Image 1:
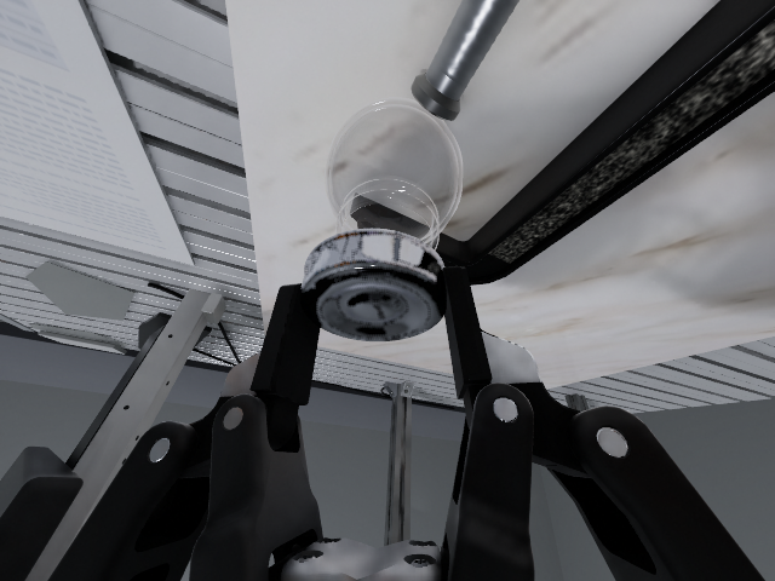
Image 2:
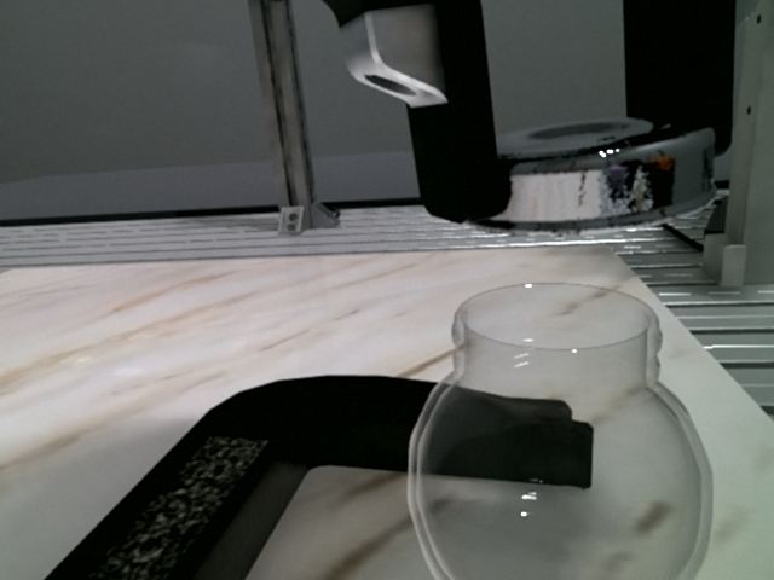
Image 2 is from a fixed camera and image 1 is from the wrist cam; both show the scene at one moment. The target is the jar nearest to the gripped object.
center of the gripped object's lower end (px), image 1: (375, 281)
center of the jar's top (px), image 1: (386, 243)
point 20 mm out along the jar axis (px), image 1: (382, 277)
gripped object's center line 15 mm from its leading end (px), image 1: (374, 315)
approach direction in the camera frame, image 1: [0.08, -0.82, 0.56]
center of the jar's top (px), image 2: (551, 311)
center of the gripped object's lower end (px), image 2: (576, 202)
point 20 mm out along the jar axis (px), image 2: (552, 231)
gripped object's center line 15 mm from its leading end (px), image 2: (573, 131)
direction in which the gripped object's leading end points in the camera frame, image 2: [0.15, 0.93, 0.33]
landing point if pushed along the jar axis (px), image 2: (573, 320)
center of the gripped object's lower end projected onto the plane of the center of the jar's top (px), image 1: (382, 231)
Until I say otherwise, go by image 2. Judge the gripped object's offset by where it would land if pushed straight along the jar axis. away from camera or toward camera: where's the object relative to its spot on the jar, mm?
toward camera, 5 mm
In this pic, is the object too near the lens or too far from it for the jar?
Too near
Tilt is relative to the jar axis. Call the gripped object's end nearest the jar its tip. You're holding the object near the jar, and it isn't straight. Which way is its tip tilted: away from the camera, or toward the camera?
away
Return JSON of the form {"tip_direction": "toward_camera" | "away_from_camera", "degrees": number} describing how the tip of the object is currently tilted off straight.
{"tip_direction": "away_from_camera", "degrees": 2.9}
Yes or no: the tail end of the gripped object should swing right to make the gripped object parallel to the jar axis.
yes
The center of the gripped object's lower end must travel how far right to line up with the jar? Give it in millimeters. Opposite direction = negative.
-5
